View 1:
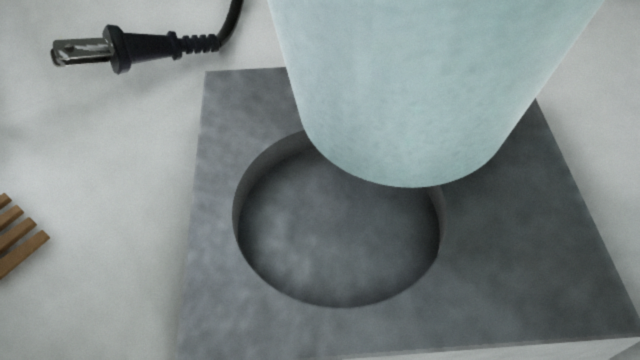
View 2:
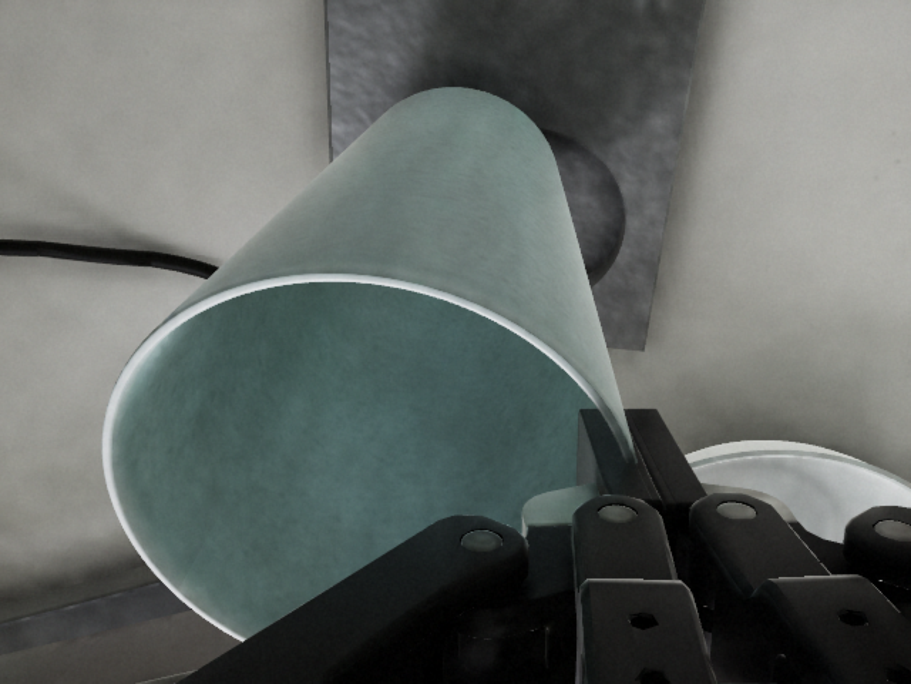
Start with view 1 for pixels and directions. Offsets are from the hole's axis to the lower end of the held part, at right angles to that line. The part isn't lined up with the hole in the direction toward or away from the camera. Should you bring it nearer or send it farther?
Nearer

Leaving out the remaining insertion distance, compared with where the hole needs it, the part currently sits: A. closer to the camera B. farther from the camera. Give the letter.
B

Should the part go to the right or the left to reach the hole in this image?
The left

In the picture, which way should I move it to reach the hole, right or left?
left
